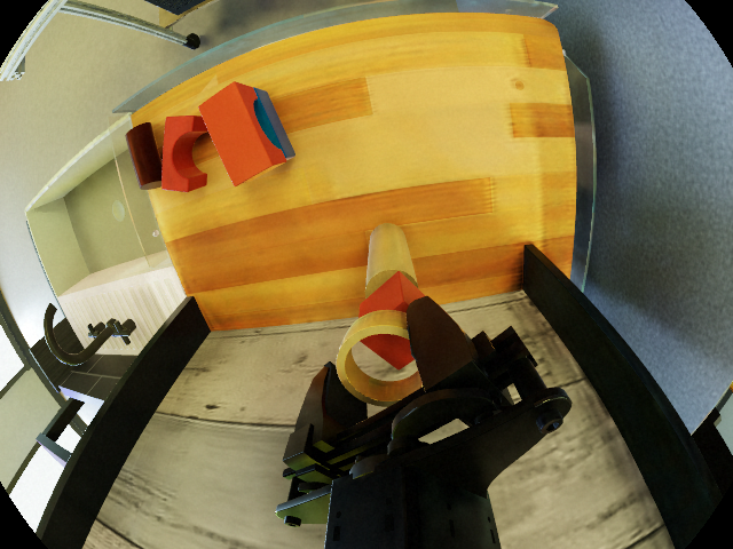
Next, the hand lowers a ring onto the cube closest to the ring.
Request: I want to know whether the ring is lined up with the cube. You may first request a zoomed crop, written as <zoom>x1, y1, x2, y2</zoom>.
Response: <zoom>300, 240, 500, 440</zoom>
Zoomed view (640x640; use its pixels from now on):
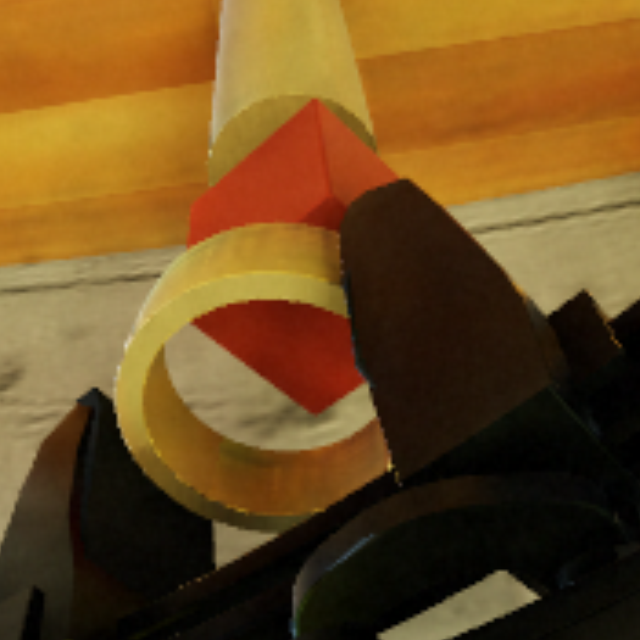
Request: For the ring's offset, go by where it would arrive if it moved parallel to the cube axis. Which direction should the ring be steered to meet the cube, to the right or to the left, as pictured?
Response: It should be steered to the right.
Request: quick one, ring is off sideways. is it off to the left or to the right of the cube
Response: to the left
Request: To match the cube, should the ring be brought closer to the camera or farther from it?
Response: Closer
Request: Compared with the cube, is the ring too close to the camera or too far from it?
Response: Too far
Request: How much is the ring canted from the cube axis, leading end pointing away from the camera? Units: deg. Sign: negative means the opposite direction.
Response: 10
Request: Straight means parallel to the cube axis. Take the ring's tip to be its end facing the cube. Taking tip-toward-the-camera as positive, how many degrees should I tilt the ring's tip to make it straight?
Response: 10 degrees
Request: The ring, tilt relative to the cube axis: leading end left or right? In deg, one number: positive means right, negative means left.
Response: 5
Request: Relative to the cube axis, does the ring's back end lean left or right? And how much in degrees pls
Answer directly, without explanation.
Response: Left, 5 degrees
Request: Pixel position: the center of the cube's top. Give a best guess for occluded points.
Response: [323, 317]
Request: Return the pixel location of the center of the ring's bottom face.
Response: [282, 355]
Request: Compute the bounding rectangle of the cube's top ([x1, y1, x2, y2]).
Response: [177, 192, 465, 420]
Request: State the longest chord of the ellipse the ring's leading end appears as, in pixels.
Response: 291 px
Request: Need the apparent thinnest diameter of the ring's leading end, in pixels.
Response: 246 px
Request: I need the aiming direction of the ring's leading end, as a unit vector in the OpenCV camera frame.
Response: [0.14, -0.28, 0.95]
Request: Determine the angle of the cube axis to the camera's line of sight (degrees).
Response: 39 degrees
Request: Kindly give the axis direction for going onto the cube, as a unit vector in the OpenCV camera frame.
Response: [0.04, -0.43, 0.90]
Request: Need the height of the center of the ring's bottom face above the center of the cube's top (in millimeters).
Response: 5.8 mm
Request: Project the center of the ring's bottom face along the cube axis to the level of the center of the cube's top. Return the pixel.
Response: [281, 329]
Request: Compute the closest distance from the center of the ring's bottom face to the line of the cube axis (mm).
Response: 6.3 mm
